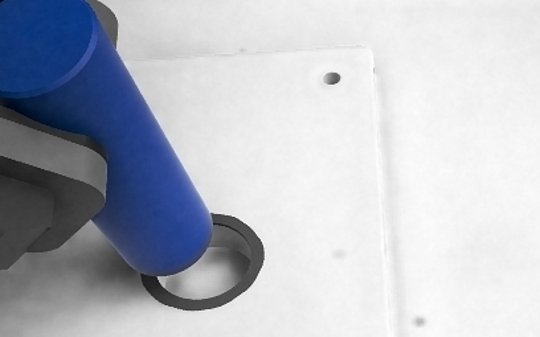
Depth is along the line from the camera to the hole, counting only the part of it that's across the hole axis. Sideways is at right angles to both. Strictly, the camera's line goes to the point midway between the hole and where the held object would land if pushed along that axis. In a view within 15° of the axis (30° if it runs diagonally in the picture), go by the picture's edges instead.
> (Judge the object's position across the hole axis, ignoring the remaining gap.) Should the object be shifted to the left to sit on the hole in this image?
No
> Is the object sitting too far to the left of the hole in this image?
Yes
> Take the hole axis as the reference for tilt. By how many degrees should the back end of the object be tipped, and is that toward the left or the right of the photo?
8°, toward the right.
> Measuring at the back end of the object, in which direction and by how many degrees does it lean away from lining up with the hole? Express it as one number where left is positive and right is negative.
+8°
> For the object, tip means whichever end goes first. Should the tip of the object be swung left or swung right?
It should be swung left.
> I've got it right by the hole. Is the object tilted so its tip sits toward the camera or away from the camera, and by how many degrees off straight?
Tip away from the camera, 8°
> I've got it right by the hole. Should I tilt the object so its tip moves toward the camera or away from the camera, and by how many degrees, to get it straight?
Tip toward the camera, 8°
